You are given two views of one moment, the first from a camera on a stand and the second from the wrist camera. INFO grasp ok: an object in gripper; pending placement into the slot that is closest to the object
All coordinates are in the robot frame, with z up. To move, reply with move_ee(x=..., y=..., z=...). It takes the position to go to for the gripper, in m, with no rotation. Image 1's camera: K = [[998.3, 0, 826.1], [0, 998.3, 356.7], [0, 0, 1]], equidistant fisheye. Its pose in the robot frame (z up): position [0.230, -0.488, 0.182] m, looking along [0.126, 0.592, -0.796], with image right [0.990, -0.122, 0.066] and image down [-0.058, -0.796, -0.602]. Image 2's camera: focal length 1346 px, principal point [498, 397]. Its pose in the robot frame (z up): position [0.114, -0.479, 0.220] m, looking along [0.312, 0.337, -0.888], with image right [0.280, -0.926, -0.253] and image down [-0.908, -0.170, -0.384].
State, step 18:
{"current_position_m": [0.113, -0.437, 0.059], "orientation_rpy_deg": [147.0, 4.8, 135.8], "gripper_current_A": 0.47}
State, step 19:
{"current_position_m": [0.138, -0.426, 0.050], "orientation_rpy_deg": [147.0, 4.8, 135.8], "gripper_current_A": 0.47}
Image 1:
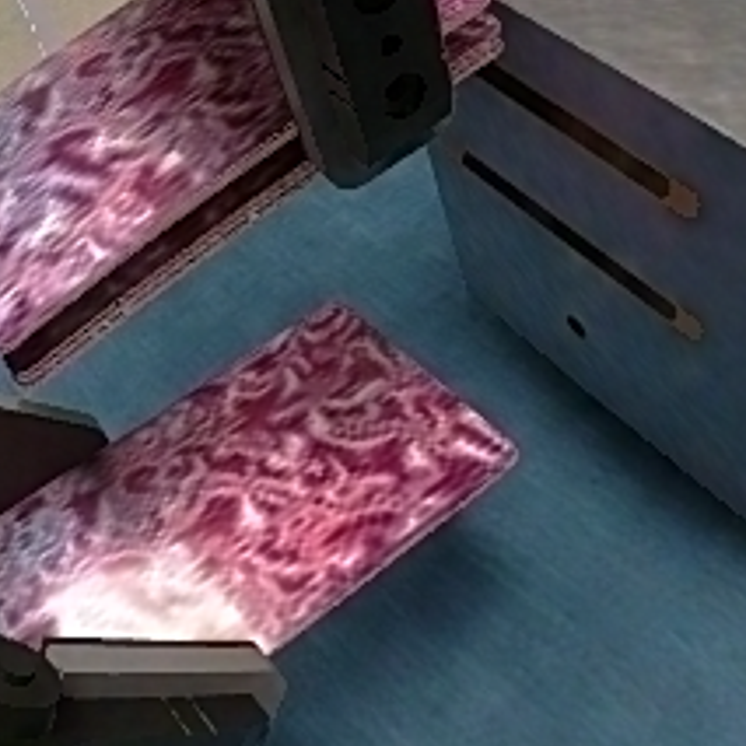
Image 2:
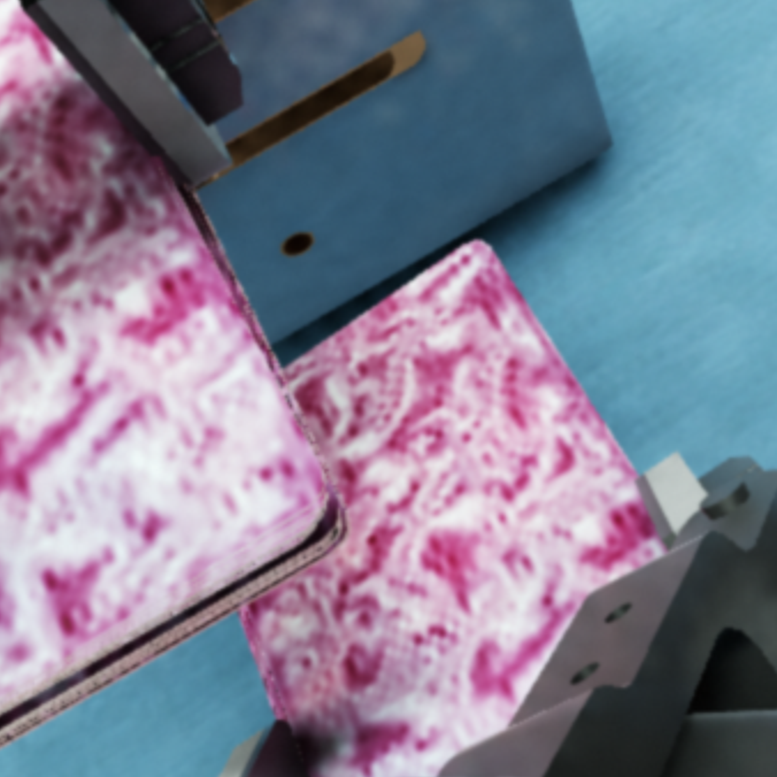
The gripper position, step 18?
[0.113, -0.437, 0.059]
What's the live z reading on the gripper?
0.050 m
